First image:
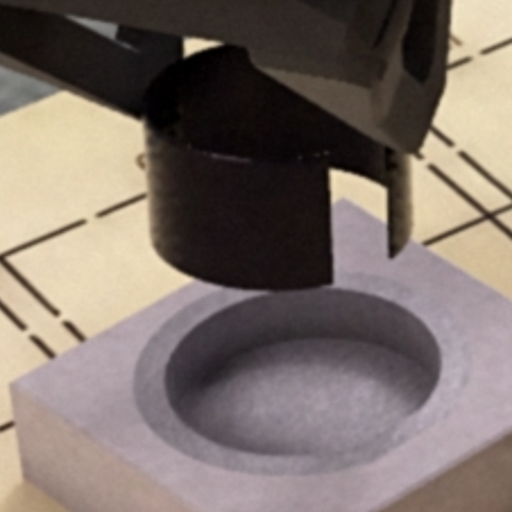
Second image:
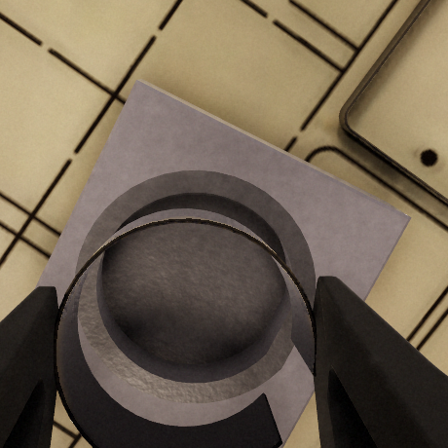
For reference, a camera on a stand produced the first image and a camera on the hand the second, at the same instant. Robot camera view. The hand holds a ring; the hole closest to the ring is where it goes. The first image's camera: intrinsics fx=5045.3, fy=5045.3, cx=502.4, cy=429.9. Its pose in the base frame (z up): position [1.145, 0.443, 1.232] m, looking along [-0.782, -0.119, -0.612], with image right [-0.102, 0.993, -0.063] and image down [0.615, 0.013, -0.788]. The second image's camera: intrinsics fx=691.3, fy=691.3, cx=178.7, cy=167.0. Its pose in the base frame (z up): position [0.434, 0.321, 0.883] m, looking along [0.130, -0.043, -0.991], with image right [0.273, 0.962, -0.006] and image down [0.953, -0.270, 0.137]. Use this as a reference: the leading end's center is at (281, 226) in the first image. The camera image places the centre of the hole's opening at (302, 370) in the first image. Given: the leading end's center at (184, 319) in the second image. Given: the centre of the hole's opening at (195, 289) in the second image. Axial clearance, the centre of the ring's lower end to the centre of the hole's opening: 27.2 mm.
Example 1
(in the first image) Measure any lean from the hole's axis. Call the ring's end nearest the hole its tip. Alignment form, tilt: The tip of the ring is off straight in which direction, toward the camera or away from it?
The tip is off straight by 6° toward the camera.

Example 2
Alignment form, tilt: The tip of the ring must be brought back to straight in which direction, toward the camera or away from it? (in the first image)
The tip must be brought back 6° away from the camera.

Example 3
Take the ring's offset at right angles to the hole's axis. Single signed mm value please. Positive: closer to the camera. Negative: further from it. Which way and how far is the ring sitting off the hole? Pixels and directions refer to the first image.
-4

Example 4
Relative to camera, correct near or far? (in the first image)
Near

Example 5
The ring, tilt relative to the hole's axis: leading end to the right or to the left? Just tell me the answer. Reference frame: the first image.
Left

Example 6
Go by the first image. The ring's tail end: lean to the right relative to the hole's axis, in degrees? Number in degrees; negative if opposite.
3

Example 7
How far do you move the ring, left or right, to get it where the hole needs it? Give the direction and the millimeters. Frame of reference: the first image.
1 mm right

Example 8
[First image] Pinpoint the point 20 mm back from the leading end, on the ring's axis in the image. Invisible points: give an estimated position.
(276, 117)

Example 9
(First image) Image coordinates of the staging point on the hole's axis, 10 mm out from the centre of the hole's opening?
(297, 322)

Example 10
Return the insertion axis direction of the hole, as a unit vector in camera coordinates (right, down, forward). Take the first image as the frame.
[0.06, 0.79, 0.61]

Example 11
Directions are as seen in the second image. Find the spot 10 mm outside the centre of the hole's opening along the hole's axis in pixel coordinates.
(195, 303)

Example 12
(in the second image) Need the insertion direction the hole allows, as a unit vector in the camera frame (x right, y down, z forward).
[0.01, -0.14, 0.99]

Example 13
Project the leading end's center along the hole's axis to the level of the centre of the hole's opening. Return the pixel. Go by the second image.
(184, 278)

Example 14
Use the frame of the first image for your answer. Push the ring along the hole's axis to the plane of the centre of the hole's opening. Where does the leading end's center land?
(295, 358)

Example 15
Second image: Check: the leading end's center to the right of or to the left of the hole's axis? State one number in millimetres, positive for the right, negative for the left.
-2

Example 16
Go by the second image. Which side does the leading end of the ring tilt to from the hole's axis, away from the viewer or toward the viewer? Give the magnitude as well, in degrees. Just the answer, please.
Away, 7°

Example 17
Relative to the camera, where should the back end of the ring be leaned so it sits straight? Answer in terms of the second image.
Away from the camera
